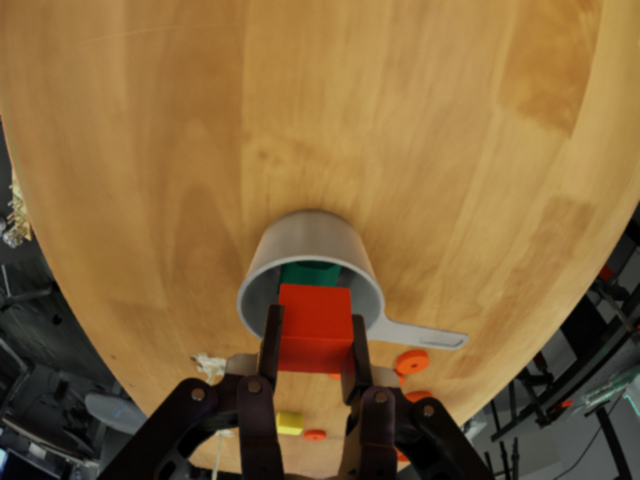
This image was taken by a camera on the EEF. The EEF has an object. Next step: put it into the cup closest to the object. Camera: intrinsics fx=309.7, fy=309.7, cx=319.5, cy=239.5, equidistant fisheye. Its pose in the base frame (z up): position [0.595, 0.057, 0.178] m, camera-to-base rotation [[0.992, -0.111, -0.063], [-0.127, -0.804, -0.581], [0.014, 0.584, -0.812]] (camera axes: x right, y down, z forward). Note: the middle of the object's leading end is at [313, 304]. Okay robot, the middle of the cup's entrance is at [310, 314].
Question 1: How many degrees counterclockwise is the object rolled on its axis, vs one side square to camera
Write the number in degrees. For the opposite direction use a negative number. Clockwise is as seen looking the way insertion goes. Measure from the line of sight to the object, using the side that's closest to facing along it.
-4

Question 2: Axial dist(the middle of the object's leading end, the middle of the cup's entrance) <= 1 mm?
No

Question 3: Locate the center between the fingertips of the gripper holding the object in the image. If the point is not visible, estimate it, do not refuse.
[312, 322]

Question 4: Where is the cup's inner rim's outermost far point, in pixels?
[310, 352]

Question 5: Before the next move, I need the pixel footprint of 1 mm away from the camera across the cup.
1.1

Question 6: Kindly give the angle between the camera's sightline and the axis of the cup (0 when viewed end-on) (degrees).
49°

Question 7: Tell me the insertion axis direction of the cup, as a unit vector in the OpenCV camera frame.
[-0.01, -0.58, 0.81]

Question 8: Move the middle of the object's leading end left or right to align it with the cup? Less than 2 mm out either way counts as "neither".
neither

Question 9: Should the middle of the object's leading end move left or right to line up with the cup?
Left

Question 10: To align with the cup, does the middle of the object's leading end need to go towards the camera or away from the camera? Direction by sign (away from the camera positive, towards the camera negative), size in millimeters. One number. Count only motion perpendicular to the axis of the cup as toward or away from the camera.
20.2

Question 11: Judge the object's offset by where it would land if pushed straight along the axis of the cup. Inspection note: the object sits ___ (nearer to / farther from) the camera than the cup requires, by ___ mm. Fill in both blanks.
Nearer to, 20.2 mm

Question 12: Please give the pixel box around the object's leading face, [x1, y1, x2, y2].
[279, 282, 350, 323]

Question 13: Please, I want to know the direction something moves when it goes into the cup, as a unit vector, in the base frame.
[0.00, 0.00, -1.00]

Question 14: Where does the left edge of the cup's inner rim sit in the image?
[241, 312]

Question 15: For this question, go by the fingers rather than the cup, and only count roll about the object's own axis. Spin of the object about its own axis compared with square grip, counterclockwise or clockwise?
Counterclockwise

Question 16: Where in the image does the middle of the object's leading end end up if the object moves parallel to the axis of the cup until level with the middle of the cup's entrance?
[313, 289]

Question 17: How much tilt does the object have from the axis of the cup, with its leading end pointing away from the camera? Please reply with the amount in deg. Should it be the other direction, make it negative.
1

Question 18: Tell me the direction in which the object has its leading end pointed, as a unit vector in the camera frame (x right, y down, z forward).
[-0.01, -0.57, 0.82]

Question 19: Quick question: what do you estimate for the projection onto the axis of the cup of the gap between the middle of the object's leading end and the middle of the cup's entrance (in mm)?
10.9 mm

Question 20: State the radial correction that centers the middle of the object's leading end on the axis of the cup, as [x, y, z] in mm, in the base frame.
[-4.4, -19.8, 0.0]
